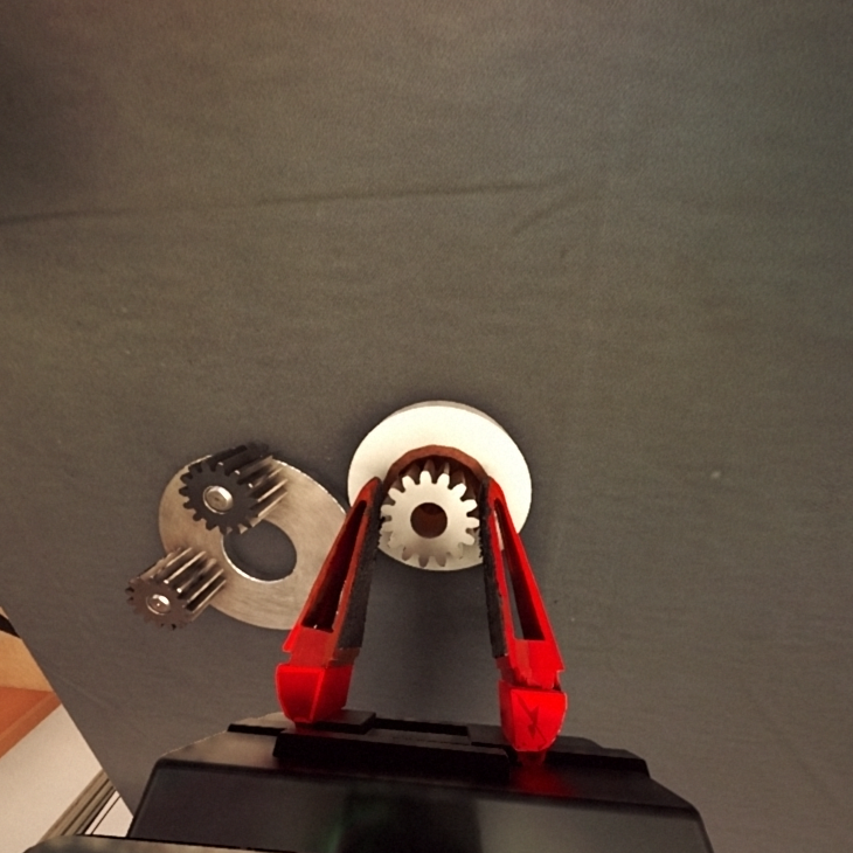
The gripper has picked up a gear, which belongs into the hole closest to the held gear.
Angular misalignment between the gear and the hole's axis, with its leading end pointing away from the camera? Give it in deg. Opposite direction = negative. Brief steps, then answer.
If it were straight, the gear would be seen about 31° from end-on
It's seen about 19° from end-on
Its rear end leans 31 - 19 = 12° toward the camera, so its leading end points away from the camera
Answer: 12

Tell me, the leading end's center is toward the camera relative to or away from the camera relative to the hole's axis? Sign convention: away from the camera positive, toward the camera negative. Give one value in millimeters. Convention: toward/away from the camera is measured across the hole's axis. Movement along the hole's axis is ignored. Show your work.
Leading end at (432, 500), hole at (436, 497)
Gap along the axis ≈ 5.0 mm
Pushed straight in, it lands at (433, 495)
Its miss has a component of 1.2 px toward the camera
Scale that way ≈ 1.68 px/mm
Offset = 1.2 / 1.68 = 0.7 mm
Answer: -0.7

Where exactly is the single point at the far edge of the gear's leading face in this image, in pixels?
(427, 539)

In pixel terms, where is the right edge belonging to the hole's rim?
(482, 503)

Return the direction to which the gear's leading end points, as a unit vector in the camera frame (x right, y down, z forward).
[0.07, -0.10, 0.99]
